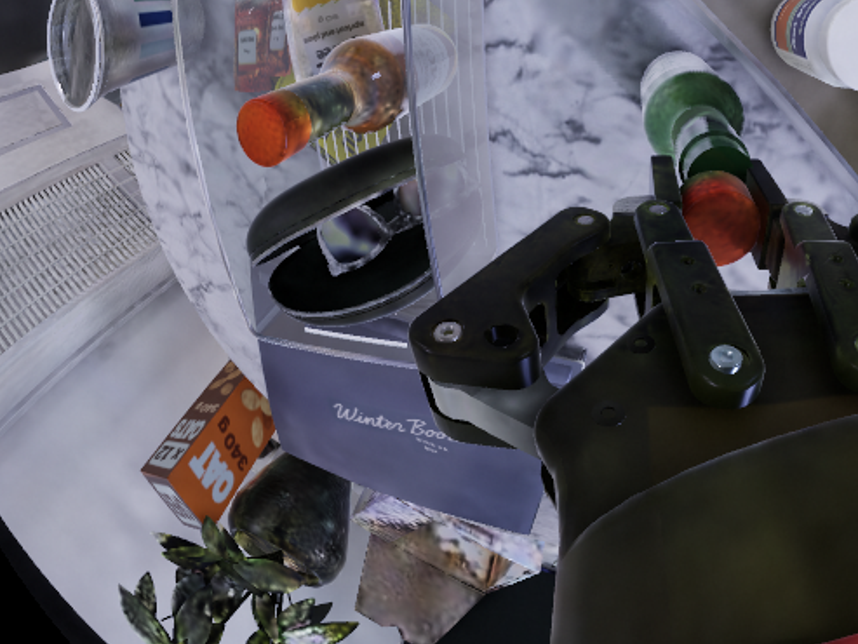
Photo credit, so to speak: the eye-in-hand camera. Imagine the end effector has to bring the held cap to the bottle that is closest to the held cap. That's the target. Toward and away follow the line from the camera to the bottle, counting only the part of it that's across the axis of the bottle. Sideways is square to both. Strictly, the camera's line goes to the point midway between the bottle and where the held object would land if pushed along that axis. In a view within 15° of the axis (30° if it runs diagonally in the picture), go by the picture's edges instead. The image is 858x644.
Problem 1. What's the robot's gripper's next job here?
Swing the held cap's back end 5° nearer to the camera, pivoting on its leading end. Move the held cap 6 mm to the right and 5 mm nearer to the camera. Then guide it straight on.

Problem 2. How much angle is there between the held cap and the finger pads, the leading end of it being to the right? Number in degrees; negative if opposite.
0

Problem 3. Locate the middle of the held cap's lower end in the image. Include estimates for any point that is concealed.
(711, 207)

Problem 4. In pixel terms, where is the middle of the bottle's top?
(721, 179)

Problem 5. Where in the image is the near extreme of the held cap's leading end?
(697, 173)

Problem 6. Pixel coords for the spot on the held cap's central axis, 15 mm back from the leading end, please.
(719, 231)

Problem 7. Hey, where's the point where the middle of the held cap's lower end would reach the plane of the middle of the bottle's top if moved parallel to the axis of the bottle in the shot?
(708, 200)

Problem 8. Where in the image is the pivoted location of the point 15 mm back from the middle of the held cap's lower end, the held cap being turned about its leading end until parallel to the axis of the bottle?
(718, 228)
